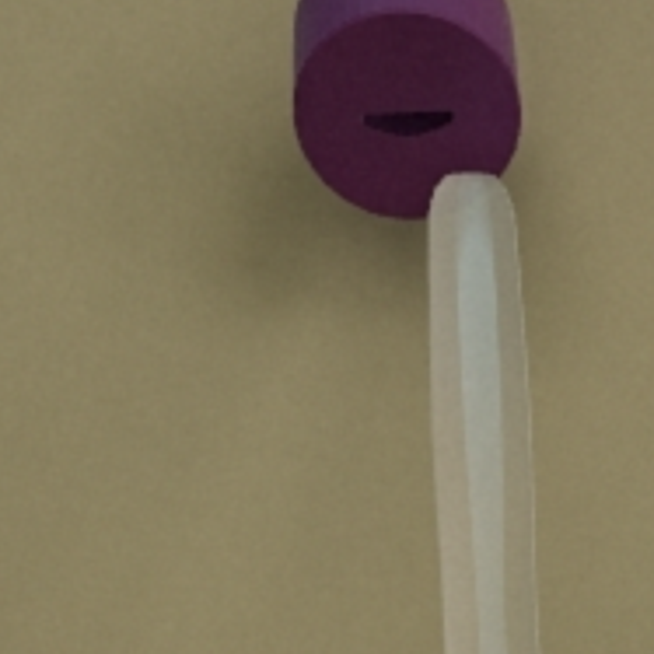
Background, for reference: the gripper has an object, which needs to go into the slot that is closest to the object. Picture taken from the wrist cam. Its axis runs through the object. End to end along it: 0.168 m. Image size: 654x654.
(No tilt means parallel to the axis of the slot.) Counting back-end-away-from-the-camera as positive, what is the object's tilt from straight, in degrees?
-4 degrees

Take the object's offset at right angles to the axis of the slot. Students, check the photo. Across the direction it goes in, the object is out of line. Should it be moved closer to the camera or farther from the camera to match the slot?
Closer

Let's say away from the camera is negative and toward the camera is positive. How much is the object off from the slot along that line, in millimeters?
-5.9 mm

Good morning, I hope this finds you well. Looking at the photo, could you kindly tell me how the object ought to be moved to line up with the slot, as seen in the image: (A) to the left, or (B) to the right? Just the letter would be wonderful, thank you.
A

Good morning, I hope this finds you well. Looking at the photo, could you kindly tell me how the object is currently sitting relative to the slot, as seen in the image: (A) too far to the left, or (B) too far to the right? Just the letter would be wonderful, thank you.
B
